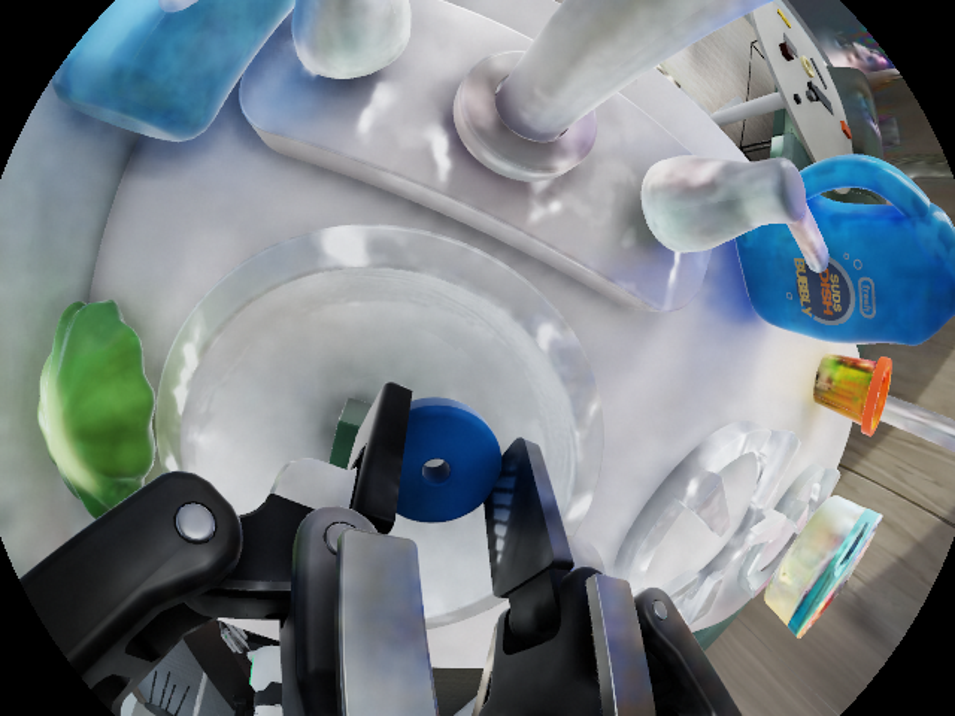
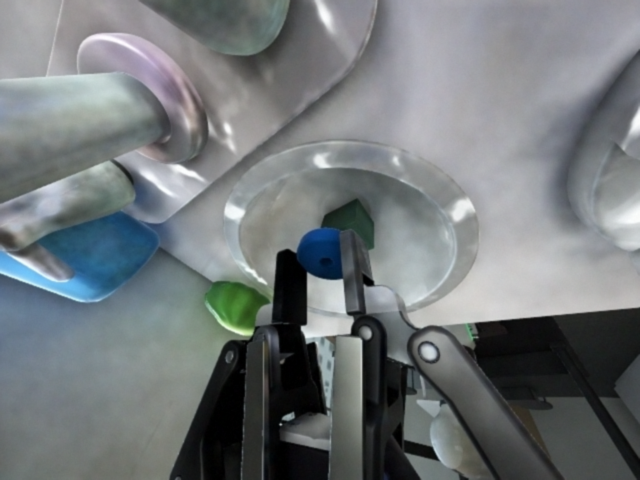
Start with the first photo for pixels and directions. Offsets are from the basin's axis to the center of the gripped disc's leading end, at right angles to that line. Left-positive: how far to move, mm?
18 mm
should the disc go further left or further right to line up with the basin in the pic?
further left
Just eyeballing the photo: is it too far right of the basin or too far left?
It's too far right.
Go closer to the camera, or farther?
Farther.
